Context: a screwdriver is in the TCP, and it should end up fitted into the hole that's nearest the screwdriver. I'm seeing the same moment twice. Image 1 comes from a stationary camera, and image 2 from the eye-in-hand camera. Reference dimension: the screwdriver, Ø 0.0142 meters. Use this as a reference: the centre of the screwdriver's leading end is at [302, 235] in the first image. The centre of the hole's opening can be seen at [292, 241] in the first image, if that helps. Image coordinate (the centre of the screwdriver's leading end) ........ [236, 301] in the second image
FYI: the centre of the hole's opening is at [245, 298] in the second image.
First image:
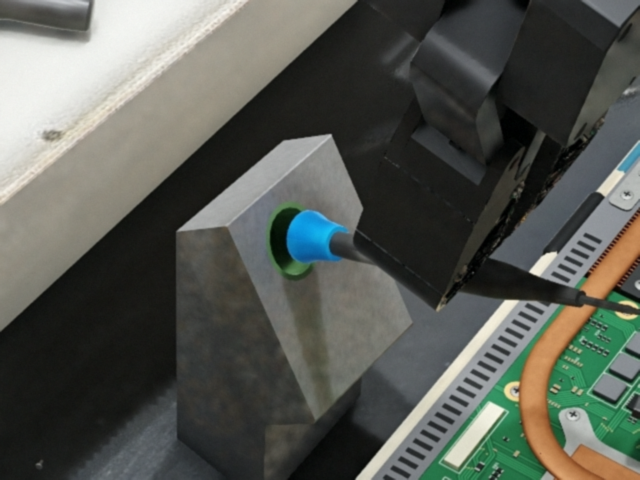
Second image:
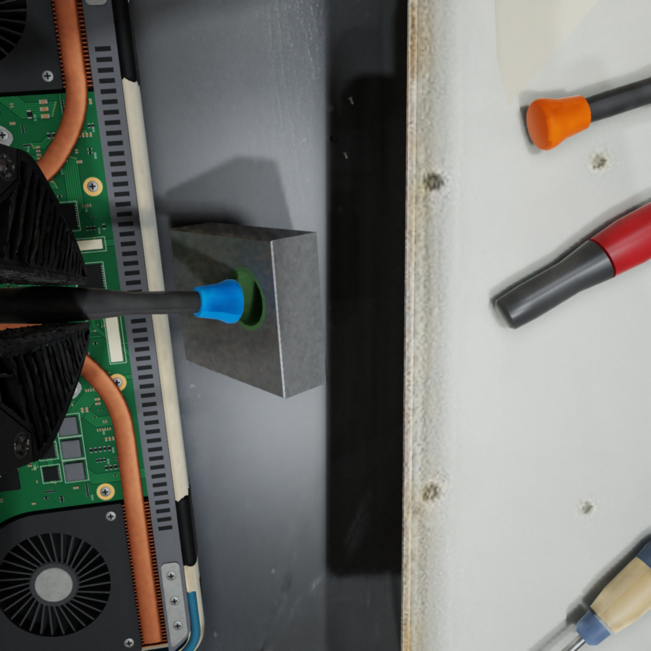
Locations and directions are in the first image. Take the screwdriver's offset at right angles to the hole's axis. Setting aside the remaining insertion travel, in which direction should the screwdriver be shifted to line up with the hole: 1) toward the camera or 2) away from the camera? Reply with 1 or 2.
2

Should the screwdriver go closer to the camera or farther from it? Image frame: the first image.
Farther

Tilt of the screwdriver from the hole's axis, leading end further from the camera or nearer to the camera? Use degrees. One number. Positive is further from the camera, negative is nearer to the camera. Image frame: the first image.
4

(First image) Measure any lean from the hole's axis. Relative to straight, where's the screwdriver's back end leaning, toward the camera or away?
It's leaning toward the camera.

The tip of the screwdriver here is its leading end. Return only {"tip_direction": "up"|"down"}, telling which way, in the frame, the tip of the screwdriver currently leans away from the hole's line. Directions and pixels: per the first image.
{"tip_direction": "up"}

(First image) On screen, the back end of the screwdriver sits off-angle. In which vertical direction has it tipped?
Down
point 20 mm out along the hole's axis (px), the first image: [347, 235]
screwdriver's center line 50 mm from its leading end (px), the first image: [438, 266]
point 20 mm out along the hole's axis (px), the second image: [193, 311]
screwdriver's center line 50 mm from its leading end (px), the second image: [76, 304]
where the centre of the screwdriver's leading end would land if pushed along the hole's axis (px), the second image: [248, 298]
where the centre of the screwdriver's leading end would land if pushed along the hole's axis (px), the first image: [289, 237]

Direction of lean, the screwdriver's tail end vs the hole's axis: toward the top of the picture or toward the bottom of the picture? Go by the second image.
up
